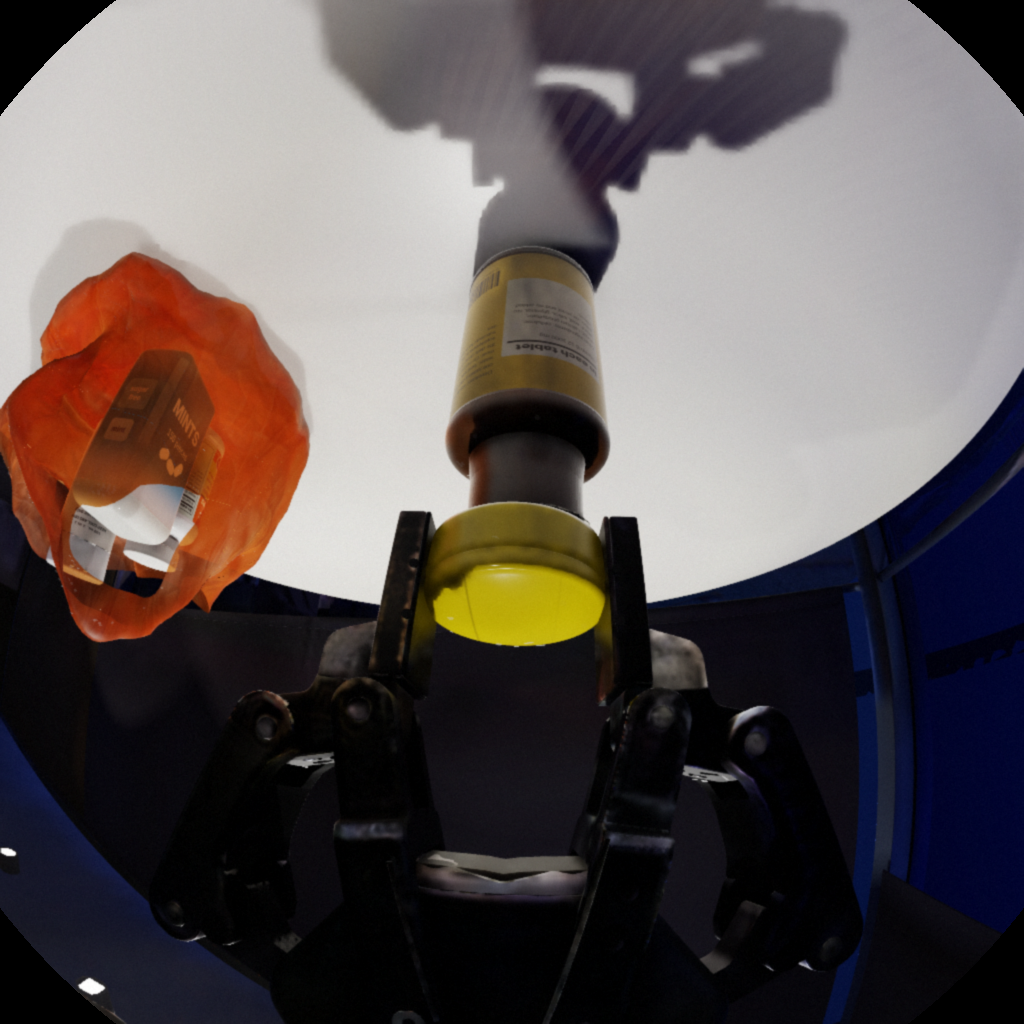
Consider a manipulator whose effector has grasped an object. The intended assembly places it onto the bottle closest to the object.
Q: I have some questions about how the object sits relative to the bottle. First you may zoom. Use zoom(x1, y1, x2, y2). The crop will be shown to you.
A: zoom(380, 390, 690, 700)
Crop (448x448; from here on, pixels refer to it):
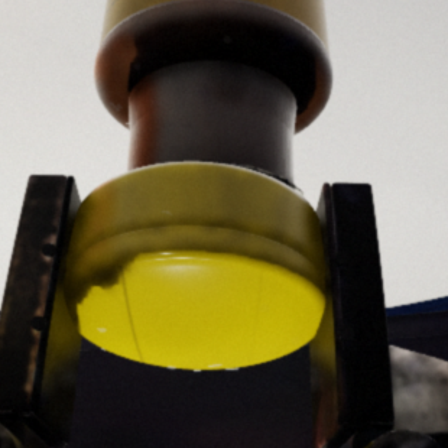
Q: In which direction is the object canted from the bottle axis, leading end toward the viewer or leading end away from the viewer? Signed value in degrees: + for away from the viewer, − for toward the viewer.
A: +13
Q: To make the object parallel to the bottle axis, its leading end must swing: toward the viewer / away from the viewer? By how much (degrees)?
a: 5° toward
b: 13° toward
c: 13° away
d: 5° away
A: b
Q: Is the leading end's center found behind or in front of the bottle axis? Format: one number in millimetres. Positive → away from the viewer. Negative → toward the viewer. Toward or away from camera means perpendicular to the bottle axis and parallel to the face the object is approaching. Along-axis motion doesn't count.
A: -16.1
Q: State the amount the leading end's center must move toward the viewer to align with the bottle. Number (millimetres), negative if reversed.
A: -16.1
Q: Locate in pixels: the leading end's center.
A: (197, 241)
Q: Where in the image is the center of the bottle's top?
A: (209, 206)
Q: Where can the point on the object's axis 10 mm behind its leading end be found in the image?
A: (194, 296)
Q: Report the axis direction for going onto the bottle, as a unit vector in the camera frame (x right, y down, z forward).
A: [0.04, -0.90, 0.43]
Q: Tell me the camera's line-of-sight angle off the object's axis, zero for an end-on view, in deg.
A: 57
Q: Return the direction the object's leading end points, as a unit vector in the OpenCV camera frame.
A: [0.04, -0.78, 0.62]
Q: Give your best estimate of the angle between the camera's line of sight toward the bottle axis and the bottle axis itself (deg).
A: 67
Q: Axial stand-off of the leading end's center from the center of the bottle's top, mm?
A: 12.8 mm
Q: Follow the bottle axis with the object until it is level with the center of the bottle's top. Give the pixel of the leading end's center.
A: (200, 169)
